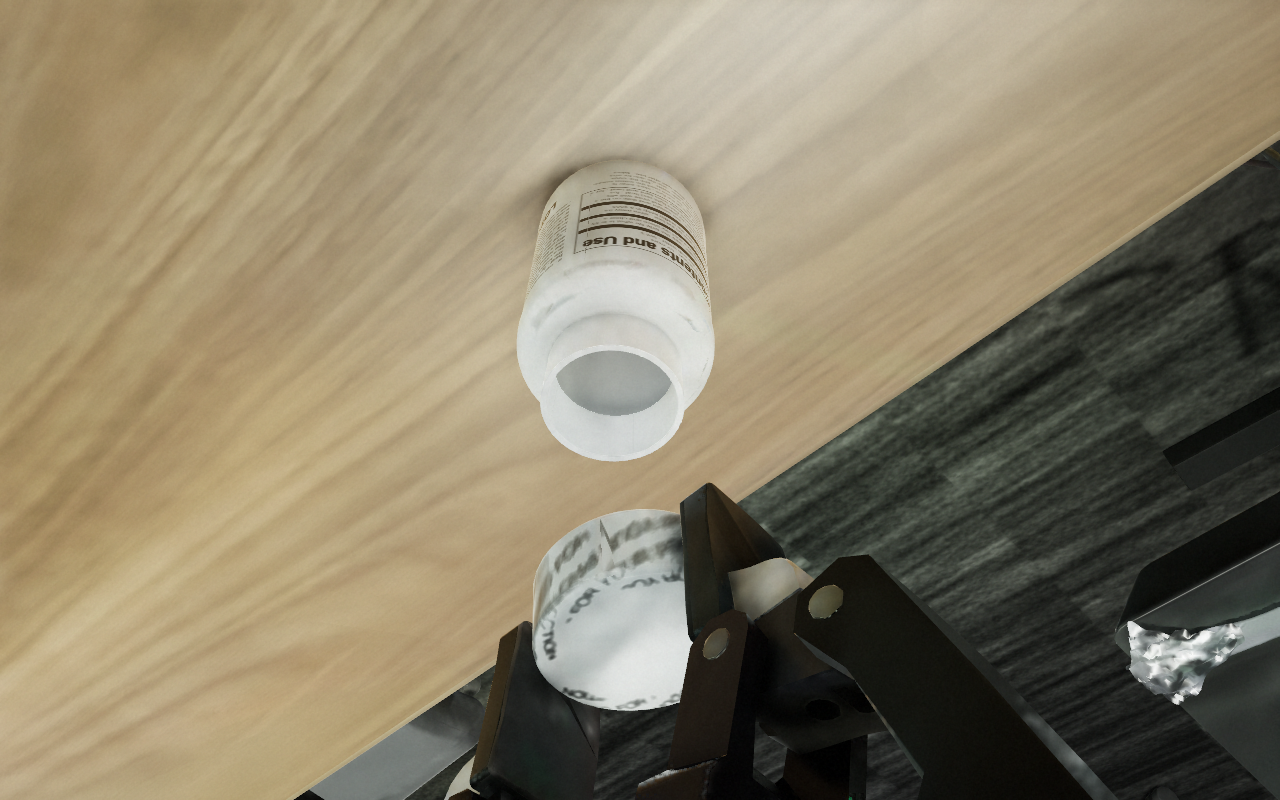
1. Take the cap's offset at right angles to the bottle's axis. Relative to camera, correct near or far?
Near
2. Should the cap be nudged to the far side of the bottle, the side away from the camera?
No
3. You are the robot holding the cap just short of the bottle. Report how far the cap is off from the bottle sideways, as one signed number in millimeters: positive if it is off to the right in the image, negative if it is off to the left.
+5.8 mm
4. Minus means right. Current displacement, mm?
-5.8 mm
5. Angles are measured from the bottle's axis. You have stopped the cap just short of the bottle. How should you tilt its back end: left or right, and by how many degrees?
Left, 6°
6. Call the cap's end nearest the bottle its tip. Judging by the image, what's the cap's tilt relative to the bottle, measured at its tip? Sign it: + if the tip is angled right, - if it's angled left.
-6°
